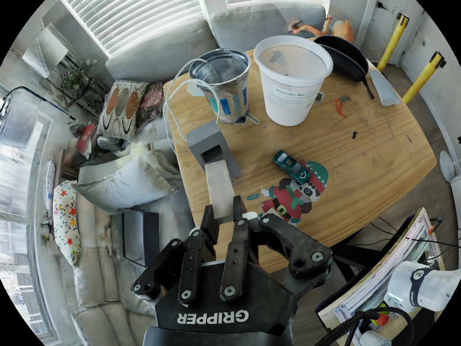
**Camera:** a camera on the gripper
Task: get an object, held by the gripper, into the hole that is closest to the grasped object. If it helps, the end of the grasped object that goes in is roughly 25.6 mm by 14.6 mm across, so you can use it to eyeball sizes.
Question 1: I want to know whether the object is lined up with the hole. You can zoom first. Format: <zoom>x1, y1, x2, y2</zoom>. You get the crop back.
<zoom>140, 110, 270, 240</zoom>
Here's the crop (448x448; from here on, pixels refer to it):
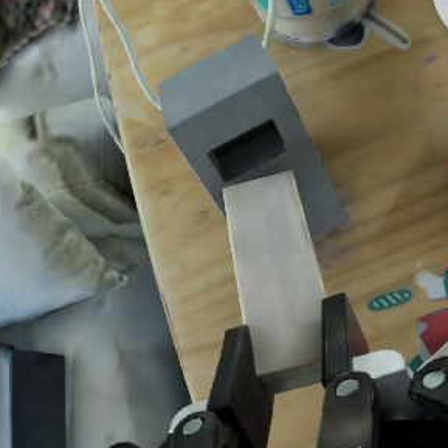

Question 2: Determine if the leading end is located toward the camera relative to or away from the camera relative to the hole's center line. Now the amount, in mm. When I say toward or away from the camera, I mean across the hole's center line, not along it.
away, 12.5 mm
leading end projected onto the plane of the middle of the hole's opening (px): (255, 178)
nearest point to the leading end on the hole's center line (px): (253, 164)
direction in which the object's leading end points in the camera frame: [-0.20, -0.72, 0.67]
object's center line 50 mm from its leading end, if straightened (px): (299, 286)

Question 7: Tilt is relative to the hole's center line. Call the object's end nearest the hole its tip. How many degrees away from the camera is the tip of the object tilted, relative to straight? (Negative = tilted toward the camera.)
-7°

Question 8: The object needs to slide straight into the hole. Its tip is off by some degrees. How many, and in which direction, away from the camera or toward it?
7 degrees, toward the camera.

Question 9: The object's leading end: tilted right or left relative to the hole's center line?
right
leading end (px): (261, 192)
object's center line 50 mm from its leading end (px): (285, 304)
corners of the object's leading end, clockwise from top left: (222, 187), (291, 169), (298, 197), (232, 214)
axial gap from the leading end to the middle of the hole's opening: 9.3 mm
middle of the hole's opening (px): (247, 151)

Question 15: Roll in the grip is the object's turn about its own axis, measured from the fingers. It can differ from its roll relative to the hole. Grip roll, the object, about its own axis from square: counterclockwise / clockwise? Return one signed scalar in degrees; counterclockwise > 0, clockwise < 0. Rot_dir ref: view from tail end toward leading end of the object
-11

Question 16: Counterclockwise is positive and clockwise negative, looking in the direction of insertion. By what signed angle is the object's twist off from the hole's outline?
-11°
